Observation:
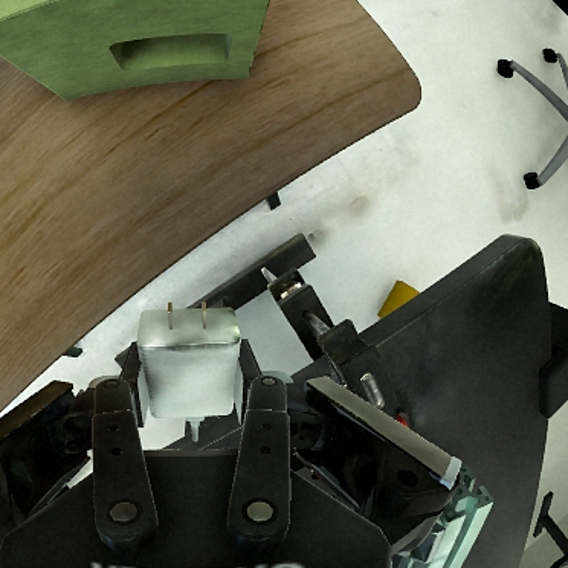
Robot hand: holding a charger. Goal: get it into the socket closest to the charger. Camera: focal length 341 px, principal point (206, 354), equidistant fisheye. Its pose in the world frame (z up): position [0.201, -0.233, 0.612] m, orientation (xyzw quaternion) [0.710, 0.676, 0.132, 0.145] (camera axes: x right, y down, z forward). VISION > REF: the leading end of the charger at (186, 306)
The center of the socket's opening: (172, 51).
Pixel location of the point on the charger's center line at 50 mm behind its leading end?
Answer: (191, 390)
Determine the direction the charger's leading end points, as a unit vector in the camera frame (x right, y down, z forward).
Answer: [0.00, -0.70, -0.72]
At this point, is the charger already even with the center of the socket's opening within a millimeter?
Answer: No
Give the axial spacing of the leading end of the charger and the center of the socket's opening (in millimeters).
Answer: 98.8 mm
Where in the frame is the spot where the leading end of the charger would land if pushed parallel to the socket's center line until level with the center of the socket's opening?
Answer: (171, 48)
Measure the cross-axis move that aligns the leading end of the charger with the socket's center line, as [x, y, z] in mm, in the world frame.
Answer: [0.0, -0.1, -3.4]
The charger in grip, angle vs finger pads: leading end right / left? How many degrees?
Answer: Left, 1°
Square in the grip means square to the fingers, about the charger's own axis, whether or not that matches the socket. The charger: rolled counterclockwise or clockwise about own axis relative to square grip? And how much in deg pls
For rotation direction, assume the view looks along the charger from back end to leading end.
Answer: 0°
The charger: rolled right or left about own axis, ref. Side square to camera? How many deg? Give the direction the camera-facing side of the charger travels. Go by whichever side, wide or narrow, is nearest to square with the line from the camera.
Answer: Left, 2°
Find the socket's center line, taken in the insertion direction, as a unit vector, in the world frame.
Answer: [-1.00, 0.00, 0.00]
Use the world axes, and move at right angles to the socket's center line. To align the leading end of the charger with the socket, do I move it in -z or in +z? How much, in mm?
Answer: -z, 3.4 mm
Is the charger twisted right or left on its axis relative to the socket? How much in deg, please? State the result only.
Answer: Right, 2°
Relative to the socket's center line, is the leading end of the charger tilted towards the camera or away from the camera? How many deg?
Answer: Towards, 23°
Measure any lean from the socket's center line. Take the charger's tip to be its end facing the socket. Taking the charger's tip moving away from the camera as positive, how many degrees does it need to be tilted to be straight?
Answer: 23°
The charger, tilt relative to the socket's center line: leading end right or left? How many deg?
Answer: Right, 1°
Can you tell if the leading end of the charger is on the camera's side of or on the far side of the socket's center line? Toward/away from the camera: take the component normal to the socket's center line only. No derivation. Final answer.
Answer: Camera's side
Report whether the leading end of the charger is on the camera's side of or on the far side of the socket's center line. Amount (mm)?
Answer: Camera's side, 3.4 mm
